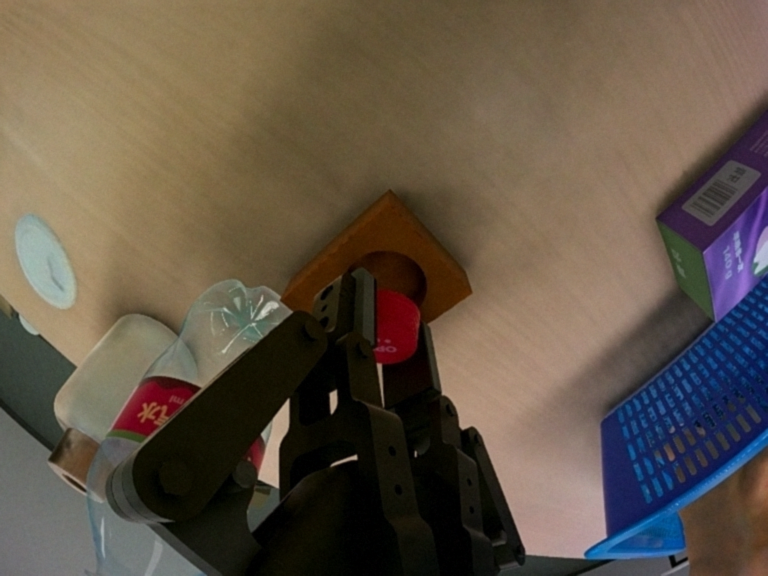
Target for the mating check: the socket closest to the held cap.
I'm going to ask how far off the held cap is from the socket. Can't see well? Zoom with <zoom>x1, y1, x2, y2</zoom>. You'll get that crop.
<zoom>270, 220, 440, 390</zoom>
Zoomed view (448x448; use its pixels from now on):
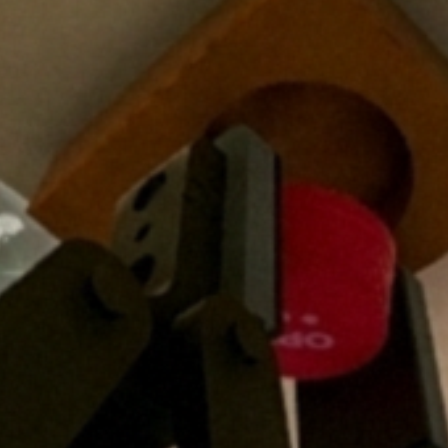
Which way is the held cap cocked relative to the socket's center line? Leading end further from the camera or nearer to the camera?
Nearer
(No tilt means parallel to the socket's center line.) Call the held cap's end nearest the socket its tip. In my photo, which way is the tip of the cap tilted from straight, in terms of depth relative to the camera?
Toward the camera
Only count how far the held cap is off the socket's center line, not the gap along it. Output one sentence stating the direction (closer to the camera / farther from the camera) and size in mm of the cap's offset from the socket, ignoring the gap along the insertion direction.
The cap is 5.2 mm farther from the camera.
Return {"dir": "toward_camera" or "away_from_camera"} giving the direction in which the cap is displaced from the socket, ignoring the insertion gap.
{"dir": "away_from_camera"}
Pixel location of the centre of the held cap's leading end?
[299, 249]
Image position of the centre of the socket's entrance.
[303, 180]
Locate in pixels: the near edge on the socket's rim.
[310, 80]
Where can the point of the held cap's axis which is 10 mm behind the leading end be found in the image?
[291, 302]
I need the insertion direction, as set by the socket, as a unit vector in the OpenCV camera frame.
[0.04, -0.52, 0.85]
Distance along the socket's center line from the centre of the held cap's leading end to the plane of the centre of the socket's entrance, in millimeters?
11.3 mm
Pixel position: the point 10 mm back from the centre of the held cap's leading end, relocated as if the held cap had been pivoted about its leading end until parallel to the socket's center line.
[296, 290]
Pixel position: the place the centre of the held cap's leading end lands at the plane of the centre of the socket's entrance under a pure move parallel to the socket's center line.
[302, 207]
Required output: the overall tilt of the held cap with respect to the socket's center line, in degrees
15
